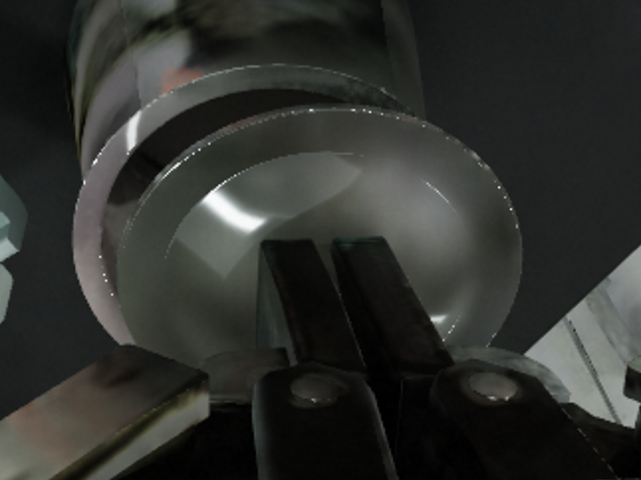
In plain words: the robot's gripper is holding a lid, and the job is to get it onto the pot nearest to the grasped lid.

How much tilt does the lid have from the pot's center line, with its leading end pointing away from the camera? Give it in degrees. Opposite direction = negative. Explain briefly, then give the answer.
If it were straight, the lid would be seen about 32° from end-on
It's seen about 38° from end-on
Its tail end leans 38 - 32 = 6° away from the camera, so its leading end points towards the camera
So: -6
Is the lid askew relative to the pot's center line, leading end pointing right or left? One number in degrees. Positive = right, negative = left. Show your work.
Leading end at [315, 274]
10 mm back along its center line: [323, 320]
If it were straight, that would be at [323, 314]
The difference has a component of 1.5 px left
At about 7.64 px/mm, that's 1.5 / 7.64 = 0.2 mm
Its tail end leans asin(0.2 / 10) = 1° that way, so its leading end points right
So: 1
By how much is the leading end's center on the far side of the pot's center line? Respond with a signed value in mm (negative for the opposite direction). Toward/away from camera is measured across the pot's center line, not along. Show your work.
Leading end at [315, 274], pot at [267, 245]
Gap along the axis ≈ 3.6 mm
Pushed straight on, it lands at [313, 261]
Its miss has a component of 23.0 px away from the camera
Scale that way ≈ 6.06 px/mm
Offset = 23.0 / 6.06 = 3.8 mm
So: 3.8
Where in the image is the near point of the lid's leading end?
[287, 103]
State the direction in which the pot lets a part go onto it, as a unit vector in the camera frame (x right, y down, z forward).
[0.04, -0.50, 0.87]
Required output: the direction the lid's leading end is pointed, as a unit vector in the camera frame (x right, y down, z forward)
[0.03, -0.58, 0.82]
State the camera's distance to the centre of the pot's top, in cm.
18.1 cm
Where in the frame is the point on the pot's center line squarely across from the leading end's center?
[269, 258]
